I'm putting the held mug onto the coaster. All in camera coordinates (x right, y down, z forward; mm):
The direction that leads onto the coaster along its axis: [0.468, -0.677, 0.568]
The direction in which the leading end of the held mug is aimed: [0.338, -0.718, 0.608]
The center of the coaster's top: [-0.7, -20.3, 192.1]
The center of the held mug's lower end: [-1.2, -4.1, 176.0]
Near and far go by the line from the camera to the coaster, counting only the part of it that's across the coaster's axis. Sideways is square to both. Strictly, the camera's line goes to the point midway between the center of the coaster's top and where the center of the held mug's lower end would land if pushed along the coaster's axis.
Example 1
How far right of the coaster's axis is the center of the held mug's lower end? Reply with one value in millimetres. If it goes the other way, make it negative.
8.5
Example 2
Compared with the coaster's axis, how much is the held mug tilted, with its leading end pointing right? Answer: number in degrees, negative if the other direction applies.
-7
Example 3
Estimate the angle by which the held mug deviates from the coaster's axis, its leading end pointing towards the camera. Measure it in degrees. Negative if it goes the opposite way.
-4
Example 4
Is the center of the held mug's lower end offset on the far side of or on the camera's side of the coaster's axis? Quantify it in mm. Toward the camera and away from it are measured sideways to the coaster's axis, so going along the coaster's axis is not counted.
camera's side, 5.9 mm
